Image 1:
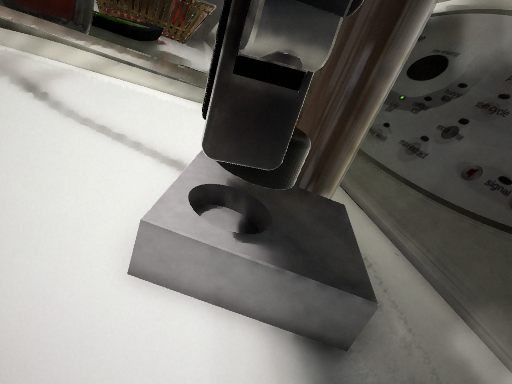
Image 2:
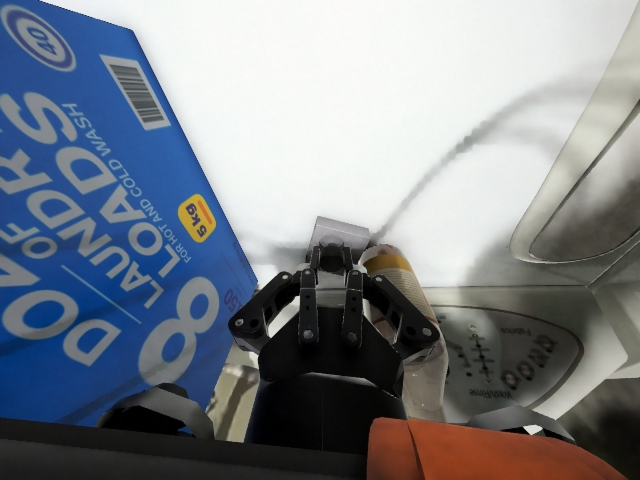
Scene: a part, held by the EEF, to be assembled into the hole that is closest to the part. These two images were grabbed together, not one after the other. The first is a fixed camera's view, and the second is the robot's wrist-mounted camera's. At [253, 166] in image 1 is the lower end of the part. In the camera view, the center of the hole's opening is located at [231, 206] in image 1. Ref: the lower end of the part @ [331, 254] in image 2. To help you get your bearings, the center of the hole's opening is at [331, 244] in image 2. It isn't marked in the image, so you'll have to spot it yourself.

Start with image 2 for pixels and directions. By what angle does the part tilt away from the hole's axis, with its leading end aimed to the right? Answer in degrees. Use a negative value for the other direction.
-0.4
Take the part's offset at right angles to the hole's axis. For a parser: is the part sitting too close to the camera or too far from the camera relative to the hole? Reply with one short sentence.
It is too far from the camera.
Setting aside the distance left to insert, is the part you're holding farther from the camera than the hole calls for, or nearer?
Farther
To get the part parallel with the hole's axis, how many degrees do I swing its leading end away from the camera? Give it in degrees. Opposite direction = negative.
1.9
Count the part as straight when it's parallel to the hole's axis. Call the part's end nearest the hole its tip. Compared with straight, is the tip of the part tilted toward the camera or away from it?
The tip is tilted 1.9° toward the camera.
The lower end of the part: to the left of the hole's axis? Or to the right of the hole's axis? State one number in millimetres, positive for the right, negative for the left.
0.4
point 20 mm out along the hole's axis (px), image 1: [251, 154]
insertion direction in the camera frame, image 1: [-0.35, 0.84, 0.41]
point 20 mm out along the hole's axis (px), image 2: [331, 255]
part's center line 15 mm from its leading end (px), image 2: [331, 264]
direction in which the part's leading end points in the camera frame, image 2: [0.06, -0.64, 0.77]
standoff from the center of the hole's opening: 16.2 mm
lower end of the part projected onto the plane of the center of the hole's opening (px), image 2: [331, 245]
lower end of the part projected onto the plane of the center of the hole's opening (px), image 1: [237, 207]
